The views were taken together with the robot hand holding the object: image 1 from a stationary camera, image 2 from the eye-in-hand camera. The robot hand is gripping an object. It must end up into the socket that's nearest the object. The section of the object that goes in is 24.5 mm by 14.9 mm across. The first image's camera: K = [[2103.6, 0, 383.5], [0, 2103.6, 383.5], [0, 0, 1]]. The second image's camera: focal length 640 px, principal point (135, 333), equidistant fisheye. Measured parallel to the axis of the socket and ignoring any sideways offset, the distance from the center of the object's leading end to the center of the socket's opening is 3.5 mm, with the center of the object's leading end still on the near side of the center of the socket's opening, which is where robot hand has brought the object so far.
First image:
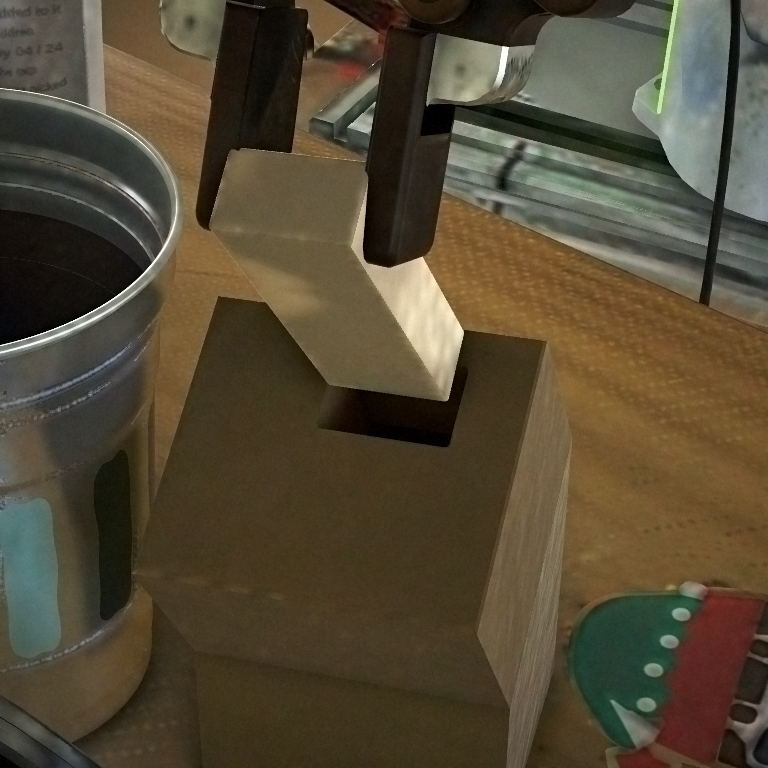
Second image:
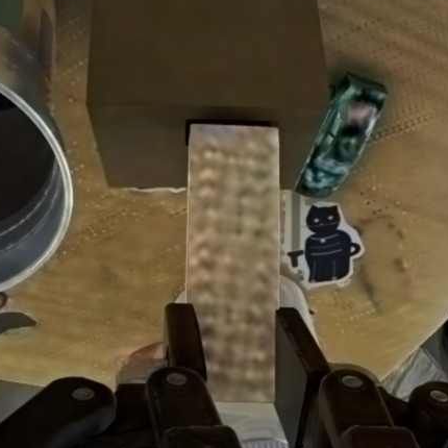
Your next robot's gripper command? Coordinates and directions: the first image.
Swing the object's back end 5° to the right and 5° away from the viewer, pivoting on its leading end. Move the object 4 mm to the left and 6 mm toward the viewer. Then guide it straight in.
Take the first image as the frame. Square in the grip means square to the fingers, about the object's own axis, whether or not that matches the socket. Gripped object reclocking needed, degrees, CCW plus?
-5°
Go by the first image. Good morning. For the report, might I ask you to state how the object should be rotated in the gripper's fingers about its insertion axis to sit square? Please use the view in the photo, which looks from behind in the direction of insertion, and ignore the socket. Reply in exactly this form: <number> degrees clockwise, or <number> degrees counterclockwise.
5 degrees clockwise
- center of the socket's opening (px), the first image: (392, 397)
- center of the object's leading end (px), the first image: (396, 358)
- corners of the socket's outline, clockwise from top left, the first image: (337, 348), (469, 367), (449, 448), (314, 427)
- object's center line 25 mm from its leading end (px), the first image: (364, 310)
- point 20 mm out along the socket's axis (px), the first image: (372, 350)
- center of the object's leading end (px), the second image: (232, 133)
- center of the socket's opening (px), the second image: (230, 133)
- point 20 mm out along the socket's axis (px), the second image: (232, 195)
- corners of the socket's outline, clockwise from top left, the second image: (185, 119), (279, 121), (271, 147), (184, 145)
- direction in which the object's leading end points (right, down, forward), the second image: [0.03, -1.00, 0.05]
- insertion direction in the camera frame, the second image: [0.02, -0.99, 0.17]
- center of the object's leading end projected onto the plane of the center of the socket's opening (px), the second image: (231, 123)
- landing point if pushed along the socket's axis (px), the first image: (399, 366)
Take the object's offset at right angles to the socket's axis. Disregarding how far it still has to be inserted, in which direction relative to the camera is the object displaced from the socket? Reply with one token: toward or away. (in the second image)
toward
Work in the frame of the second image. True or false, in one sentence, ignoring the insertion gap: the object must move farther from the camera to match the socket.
True, it must move farther from the camera.
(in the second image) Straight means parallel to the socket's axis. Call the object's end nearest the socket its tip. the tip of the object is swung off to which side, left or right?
right
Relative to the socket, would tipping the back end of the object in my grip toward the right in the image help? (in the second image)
Yes
